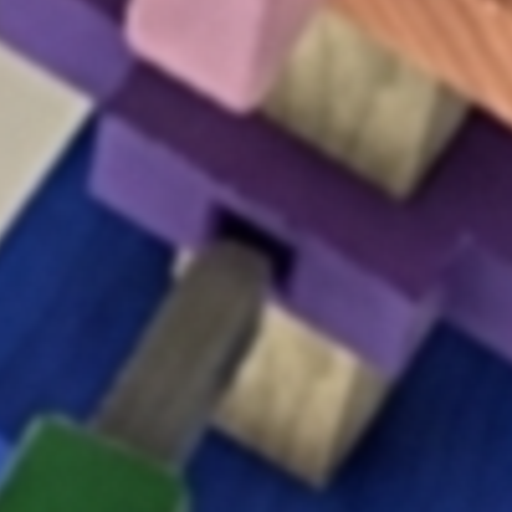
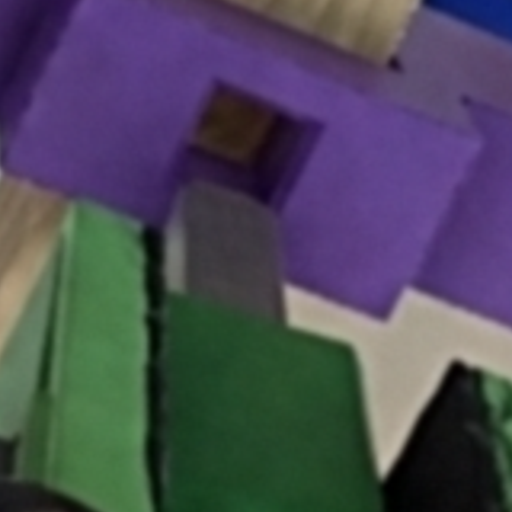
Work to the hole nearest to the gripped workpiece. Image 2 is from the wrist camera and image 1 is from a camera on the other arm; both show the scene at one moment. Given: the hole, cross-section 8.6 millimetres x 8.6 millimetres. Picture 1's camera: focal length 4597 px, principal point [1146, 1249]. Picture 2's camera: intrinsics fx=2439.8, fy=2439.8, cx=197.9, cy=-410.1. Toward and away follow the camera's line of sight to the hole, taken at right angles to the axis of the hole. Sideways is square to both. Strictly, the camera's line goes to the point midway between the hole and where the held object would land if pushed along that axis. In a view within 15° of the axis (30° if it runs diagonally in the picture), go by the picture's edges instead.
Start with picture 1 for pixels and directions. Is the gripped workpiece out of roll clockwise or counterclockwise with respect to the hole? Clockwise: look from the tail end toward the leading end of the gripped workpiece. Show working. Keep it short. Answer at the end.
Across its leading end, its midline runs from [219, 247] to [274, 271]
Matched to the hole, that would run from [219, 245] to [273, 273]
So it's rolled about 7° counterclockwise
Answer: Counterclockwise

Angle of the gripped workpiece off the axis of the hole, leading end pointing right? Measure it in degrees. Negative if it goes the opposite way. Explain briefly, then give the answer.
Leading end at [246, 259]
30 mm back along its center line: [109, 493]
If it were straight, that would be at [88, 489]
The difference has a component of 20.2 px right
At about 10.68 px/mm, that's 20.2 / 10.68 = 1.9 mm
Its tail end leans asin(1.9 / 30) = 4° that way, so its leading end points left
Answer: -4

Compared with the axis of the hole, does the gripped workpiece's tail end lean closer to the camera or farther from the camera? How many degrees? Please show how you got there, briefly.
Leading end at [246, 259]
30 mm back along its center line: [109, 493]
If it were straight, that would be at [88, 489]
The difference has a component of 7.4 px closer to the camera
At about 3.84 px/mm, that's 7.4 / 3.84 = 1.9 mm
Its tail end leans asin(1.9 / 30) = 4° that way, so its leading end points farther from the camera
Answer: Closer, 4°

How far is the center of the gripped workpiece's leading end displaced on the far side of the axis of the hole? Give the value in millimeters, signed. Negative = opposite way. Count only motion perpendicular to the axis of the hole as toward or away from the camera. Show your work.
Picture 1: leading end at [246, 259], hole at [250, 247]
Picture 2: leading end at [212, 214], hole at [241, 155]
Let g be the gap along the axis, d the offset away from picture 1's camera, and s the offset to the right in picture 1
s ≈ 0.3 mm
In picture 1 it looks 1.2 mm out along the axis: 0.9 g + 0.43 d = 1.2
In picture 2 it looks 3.8 mm out along the axis: 0.44 g - 0.58 d - 0.69 s = 3.8
Solving: g = 3.4 mm, d = -4.3 mm
Answer: -4.3

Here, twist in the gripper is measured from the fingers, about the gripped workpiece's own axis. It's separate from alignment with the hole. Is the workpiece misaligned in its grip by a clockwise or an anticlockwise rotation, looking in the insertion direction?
Anticlockwise
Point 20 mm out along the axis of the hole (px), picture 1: [147, 398]
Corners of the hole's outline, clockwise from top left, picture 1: [214, 201], [296, 252], [286, 293], [206, 243]
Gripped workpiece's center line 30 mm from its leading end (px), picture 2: [222, 421]
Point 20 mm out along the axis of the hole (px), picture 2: [274, 272]
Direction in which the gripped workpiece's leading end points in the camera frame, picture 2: [-0.02, -0.22, 0.97]
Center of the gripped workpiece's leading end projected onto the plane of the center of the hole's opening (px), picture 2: [207, 195]
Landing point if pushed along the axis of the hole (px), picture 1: [264, 234]
